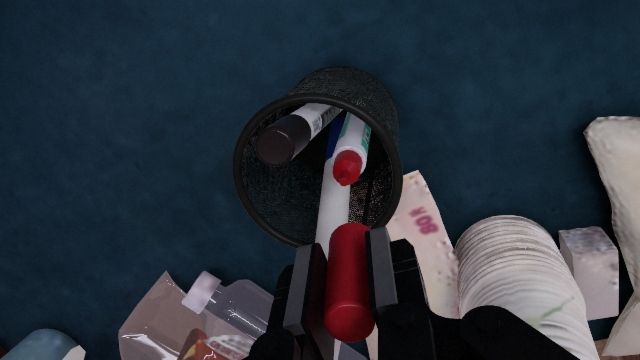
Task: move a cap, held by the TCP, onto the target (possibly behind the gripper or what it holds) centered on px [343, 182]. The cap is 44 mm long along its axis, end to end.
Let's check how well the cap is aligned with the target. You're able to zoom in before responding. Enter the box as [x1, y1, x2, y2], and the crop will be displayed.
[300, 110, 490, 300]
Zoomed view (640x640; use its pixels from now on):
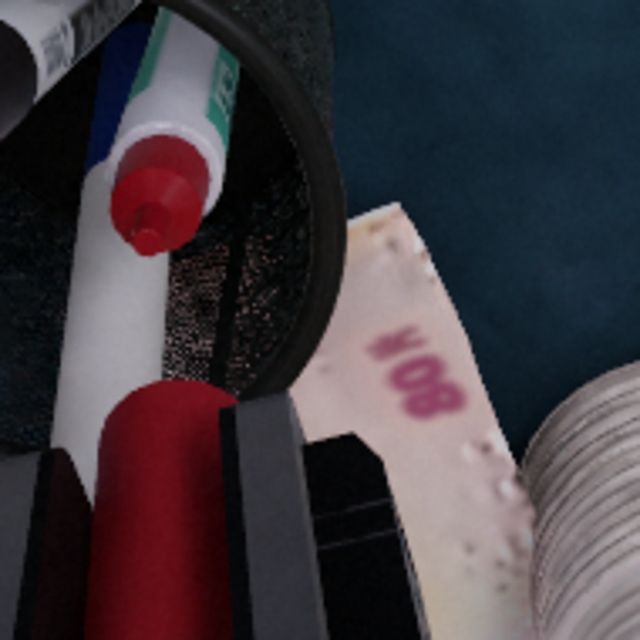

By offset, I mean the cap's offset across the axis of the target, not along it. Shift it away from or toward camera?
Toward

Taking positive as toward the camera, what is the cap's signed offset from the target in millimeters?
-6.3 mm

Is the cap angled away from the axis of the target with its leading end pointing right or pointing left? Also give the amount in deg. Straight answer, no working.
4 deg left

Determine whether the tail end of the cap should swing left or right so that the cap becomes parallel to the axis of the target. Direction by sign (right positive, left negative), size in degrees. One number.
-4

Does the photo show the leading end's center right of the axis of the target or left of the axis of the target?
Right

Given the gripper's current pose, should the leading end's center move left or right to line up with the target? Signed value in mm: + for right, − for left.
-9.9

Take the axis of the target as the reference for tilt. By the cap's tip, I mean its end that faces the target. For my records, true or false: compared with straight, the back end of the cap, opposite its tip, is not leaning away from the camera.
True

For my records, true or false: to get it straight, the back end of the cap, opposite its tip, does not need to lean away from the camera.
False

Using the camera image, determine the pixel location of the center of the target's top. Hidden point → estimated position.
(146, 244)

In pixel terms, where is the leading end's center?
(180, 449)

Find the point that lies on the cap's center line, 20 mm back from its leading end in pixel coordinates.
(174, 556)

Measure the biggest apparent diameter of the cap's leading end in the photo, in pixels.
163

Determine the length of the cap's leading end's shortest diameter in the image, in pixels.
141

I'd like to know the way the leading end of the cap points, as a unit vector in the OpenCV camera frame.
[0.09, -0.39, 0.92]

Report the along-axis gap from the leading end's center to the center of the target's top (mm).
34.6

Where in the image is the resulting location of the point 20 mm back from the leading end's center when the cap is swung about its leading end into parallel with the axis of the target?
(156, 559)

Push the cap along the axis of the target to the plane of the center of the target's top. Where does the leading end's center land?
(211, 307)

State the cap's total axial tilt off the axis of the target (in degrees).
5
